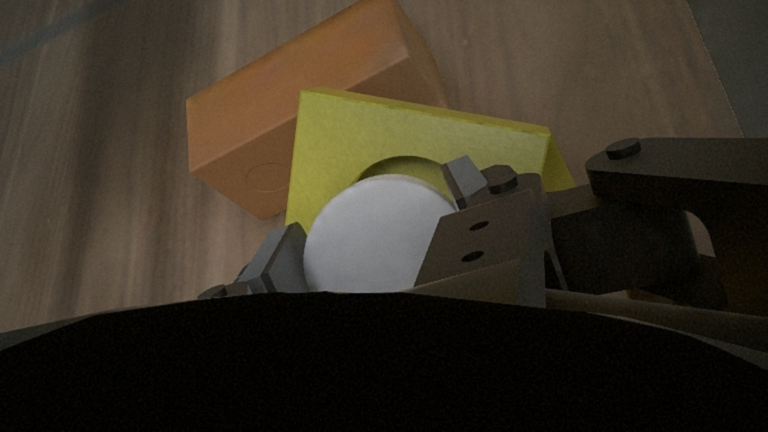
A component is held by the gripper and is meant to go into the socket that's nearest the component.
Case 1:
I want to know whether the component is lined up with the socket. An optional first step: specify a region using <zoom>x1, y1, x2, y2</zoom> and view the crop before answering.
<zoom>240, 110, 540, 410</zoom>
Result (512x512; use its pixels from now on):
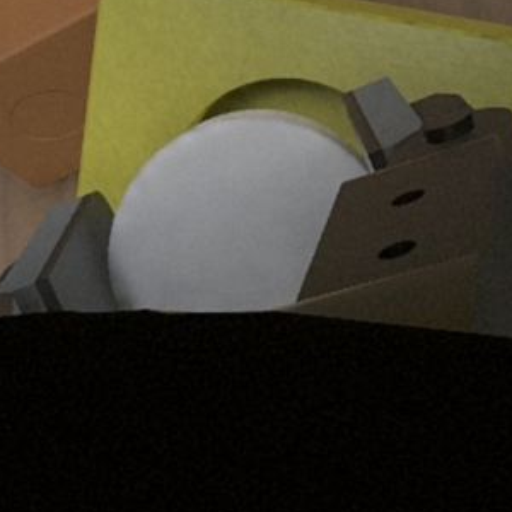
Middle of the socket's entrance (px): (287, 200)
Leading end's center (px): (260, 239)
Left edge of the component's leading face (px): (131, 234)
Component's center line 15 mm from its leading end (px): (254, 258)
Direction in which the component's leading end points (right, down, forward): [0.07, -0.11, 0.99]
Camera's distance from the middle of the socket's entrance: 18.9 cm
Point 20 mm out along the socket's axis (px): (265, 233)
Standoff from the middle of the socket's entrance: 35.5 mm
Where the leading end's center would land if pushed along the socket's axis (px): (300, 178)
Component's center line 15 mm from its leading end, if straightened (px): (237, 273)

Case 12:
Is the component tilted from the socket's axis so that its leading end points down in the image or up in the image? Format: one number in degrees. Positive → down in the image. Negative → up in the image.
+7.7

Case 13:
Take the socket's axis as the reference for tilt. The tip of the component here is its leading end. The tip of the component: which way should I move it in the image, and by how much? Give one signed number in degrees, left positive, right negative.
-8.0°

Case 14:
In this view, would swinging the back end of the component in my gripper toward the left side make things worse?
No

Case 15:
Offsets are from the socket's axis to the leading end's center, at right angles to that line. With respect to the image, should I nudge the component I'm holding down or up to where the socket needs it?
down

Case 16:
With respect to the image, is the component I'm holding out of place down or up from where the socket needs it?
up
